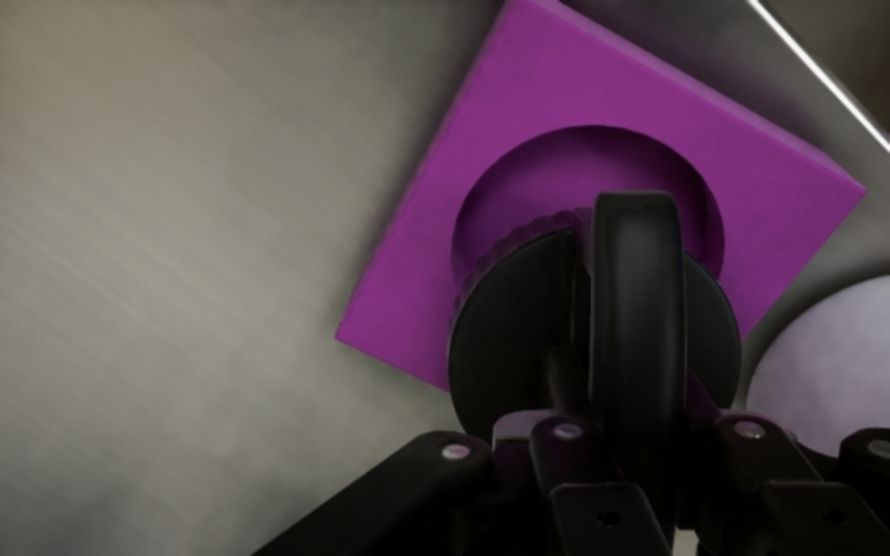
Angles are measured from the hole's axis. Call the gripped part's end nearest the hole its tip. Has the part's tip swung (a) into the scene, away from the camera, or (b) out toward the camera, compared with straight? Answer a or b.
a

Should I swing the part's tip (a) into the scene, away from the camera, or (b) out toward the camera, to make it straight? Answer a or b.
b

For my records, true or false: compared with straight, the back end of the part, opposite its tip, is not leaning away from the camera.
True

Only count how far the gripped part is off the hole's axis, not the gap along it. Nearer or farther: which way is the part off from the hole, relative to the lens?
Farther

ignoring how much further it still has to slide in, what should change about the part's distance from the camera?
make it closer

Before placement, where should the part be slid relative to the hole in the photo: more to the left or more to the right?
It should be slid more to the right.

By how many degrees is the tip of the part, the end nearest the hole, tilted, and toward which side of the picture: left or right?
6° to the left

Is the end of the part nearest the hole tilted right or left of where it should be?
left

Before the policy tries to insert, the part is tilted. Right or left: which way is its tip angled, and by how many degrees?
Left, 6 degrees
